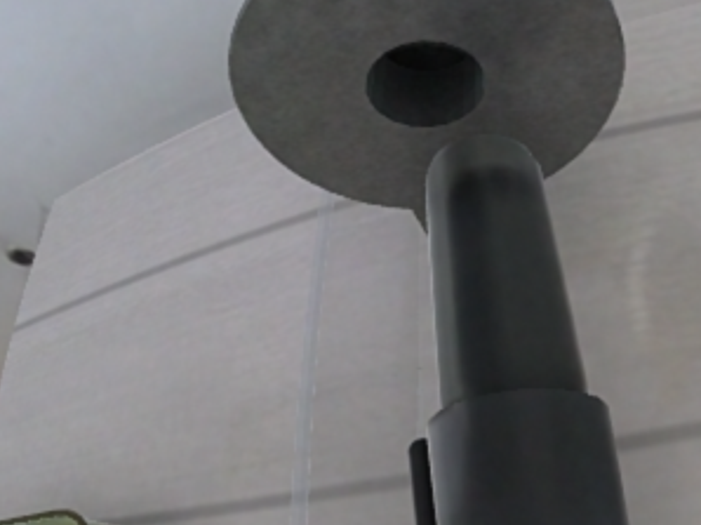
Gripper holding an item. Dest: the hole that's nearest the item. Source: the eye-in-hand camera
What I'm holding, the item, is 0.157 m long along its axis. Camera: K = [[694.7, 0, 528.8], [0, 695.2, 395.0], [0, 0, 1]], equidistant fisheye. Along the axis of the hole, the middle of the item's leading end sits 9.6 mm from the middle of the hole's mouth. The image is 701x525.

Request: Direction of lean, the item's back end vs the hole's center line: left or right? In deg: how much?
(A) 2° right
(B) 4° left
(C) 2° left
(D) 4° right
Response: D
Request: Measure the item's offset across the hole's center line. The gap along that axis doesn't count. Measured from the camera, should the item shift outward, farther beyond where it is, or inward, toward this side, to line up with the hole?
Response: Inward
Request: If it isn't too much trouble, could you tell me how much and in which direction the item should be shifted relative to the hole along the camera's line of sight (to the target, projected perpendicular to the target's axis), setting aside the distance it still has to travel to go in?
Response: 3 mm toward the camera
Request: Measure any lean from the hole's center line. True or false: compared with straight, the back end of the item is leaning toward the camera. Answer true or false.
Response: false
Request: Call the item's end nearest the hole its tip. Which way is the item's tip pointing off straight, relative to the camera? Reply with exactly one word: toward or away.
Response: toward
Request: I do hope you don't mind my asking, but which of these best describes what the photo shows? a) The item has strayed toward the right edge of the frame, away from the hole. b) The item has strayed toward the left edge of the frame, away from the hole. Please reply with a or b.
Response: a
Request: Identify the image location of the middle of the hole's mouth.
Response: (425, 86)
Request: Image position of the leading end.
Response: (480, 160)
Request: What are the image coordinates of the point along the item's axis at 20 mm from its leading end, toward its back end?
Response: (501, 310)
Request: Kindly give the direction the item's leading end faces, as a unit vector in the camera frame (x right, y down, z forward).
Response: [-0.14, -0.92, 0.36]
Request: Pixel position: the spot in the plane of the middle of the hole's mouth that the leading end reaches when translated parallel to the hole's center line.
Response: (478, 105)
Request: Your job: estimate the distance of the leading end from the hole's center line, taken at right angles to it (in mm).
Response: 7 mm
